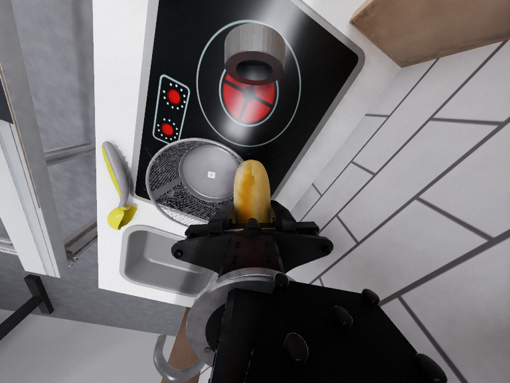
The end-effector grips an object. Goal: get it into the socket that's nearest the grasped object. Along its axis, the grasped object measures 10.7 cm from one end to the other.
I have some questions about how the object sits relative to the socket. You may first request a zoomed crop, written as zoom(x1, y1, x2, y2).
zoom(150, 0, 420, 270)
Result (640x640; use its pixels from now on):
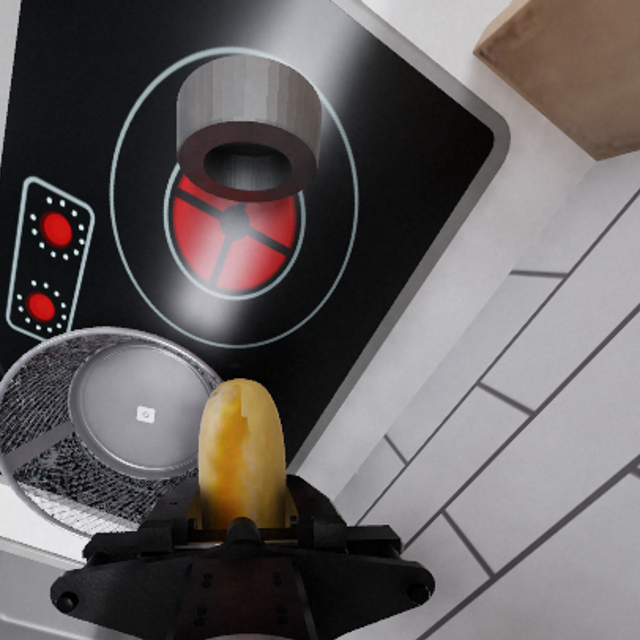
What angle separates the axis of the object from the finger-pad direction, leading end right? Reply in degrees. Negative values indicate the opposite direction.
0
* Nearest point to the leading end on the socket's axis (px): (238, 378)
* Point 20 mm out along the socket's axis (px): (244, 235)
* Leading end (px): (239, 378)
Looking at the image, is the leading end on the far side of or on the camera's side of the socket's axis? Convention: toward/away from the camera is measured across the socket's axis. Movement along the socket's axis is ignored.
Far side
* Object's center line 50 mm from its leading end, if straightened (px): (234, 498)
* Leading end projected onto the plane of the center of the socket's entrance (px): (247, 182)
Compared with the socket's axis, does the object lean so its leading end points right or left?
Left
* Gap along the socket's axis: 68.4 mm
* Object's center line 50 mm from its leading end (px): (243, 498)
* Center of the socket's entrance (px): (247, 169)
